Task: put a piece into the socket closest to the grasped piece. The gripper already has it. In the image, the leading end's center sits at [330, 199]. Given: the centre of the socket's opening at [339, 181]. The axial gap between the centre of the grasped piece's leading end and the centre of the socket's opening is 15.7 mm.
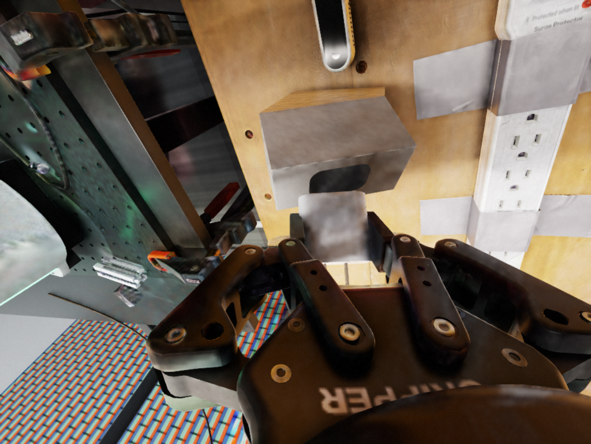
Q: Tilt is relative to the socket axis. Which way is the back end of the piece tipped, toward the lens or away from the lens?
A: Away from the lens

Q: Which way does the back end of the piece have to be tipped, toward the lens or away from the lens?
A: Toward the lens

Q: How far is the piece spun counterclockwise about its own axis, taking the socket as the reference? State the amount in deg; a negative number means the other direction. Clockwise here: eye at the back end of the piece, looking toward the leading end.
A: +6

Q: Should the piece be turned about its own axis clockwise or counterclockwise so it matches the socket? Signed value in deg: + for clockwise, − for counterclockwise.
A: +6

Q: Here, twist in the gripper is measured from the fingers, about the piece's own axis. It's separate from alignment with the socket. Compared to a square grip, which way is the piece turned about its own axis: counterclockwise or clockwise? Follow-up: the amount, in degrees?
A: Counterclockwise, 6°

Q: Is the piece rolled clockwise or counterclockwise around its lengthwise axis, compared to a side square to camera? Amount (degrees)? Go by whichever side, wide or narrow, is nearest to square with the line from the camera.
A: Clockwise, 4°

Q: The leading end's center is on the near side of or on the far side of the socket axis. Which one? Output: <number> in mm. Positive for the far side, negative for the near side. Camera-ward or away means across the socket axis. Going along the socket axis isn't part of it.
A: -7.1
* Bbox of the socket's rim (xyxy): [309, 164, 370, 196]
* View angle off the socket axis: 55°
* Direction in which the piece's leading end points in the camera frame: [-0.03, -0.97, 0.22]
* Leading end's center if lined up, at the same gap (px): [346, 199]
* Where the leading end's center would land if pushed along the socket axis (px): [324, 180]
